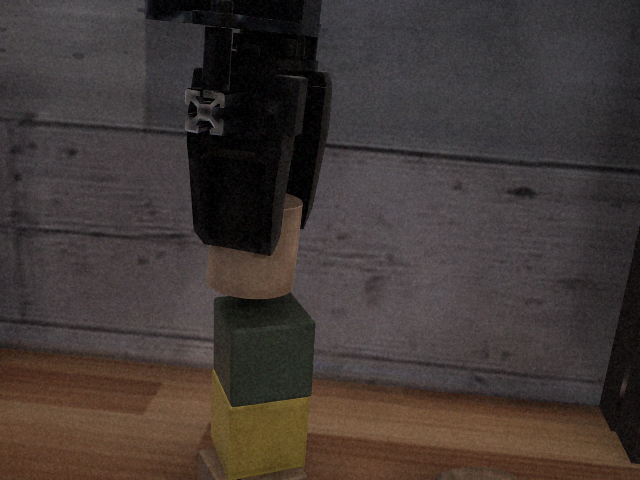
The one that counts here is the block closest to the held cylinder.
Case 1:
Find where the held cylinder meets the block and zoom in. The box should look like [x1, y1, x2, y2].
[90, 170, 340, 420]
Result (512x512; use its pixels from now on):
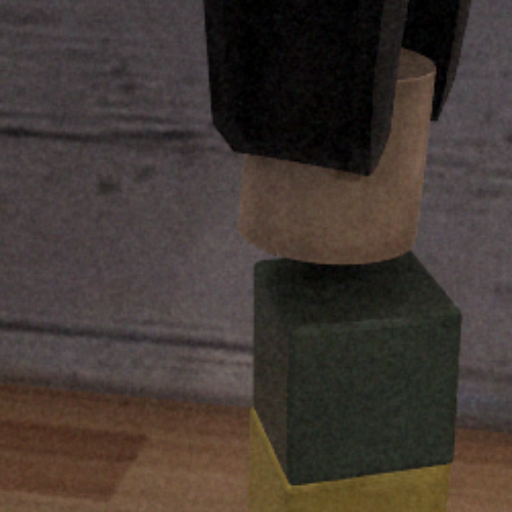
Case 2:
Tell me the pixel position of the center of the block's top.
(355, 283)
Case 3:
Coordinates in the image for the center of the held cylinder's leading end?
(327, 232)
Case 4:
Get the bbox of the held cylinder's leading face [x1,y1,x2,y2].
[237, 202, 416, 264]
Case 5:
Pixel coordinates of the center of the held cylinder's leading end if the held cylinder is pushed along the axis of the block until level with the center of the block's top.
(325, 289)
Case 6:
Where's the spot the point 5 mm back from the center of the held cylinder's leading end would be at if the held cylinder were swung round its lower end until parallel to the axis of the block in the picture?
(328, 202)
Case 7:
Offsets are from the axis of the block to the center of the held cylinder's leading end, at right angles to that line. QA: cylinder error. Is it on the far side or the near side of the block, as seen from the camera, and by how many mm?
Near side, 3 mm
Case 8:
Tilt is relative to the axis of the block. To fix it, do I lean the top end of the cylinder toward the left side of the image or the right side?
Left side
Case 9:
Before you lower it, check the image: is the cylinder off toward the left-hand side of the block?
Yes
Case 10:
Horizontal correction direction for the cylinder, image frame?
right
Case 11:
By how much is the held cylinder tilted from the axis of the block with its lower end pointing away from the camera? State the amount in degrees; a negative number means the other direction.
-3
